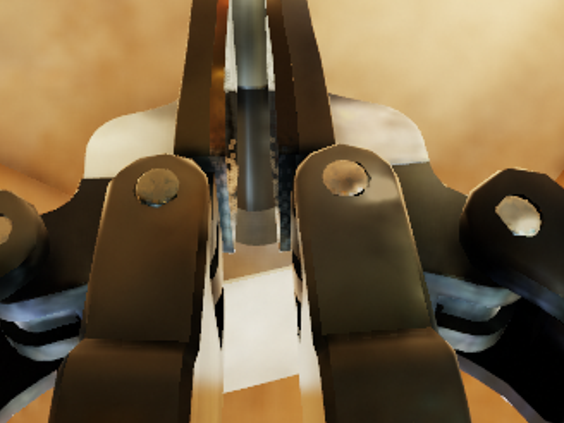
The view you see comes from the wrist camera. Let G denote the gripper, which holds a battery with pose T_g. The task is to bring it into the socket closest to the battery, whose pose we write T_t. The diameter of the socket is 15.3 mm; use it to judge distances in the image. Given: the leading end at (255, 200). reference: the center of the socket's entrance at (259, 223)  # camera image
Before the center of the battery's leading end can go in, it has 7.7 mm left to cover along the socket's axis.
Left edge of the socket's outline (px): (221, 224)
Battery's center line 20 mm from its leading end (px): (253, 109)
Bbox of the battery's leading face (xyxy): [229, 186, 282, 215]
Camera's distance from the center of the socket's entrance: 13.5 cm
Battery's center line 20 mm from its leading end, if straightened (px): (252, 109)
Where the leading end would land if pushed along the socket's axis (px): (257, 231)
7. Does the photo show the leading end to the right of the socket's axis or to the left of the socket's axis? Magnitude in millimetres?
Left, 0.4 mm
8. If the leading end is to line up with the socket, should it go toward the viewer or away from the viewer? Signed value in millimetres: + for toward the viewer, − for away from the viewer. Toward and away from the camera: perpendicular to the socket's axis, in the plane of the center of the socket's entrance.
-2.7
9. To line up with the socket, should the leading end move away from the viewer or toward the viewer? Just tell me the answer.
Away
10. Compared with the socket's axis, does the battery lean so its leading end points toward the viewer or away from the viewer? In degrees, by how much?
0°
